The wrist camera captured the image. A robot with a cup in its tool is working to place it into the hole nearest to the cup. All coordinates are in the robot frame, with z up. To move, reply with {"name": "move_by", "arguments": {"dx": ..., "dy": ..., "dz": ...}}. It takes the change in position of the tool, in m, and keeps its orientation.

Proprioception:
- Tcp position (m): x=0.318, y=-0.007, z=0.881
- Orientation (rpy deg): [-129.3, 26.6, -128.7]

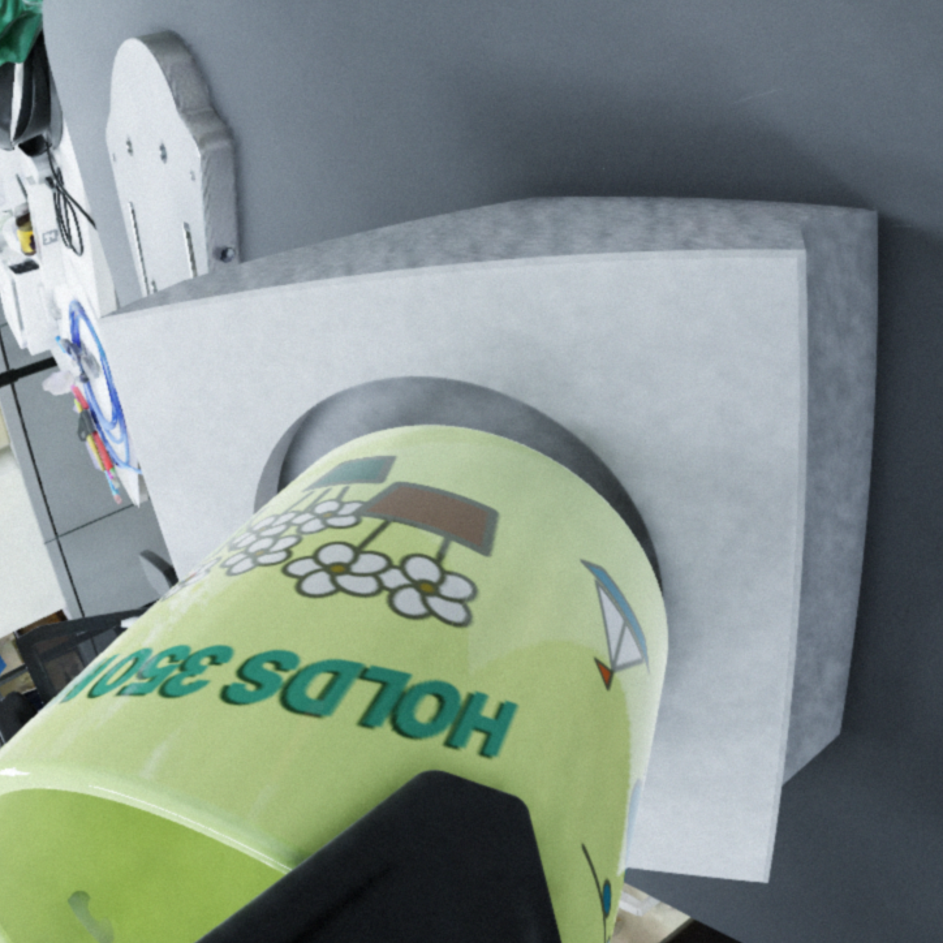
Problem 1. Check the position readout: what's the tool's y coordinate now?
-0.007 m
